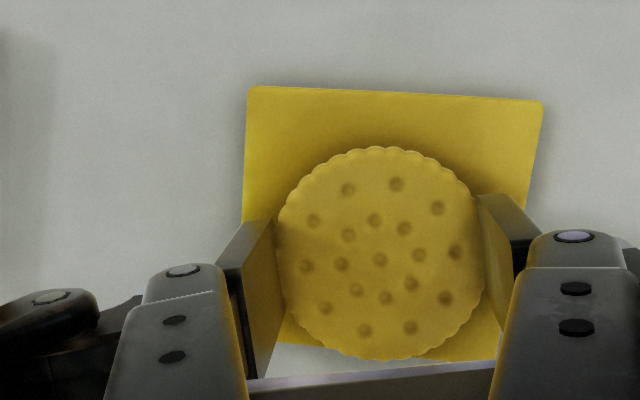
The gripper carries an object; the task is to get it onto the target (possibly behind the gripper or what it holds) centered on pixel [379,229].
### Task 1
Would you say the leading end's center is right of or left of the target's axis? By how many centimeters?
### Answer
0.0 cm
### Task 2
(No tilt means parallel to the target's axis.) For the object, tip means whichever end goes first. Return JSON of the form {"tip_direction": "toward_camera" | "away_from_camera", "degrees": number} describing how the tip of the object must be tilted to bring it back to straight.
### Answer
{"tip_direction": "toward_camera", "degrees": 3}
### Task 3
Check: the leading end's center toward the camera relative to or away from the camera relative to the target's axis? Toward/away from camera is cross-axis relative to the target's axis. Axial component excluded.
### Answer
away
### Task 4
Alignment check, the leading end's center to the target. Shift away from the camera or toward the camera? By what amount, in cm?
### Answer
0.3 cm toward
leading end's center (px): [379, 253]
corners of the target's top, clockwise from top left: [245, 77], [546, 102], [500, 368], [235, 340]
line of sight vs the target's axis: 18 deg
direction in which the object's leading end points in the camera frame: [0.08, -0.21, 0.97]
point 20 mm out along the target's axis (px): [380, 260]
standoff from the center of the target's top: 0.8 cm
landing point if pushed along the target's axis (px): [379, 241]
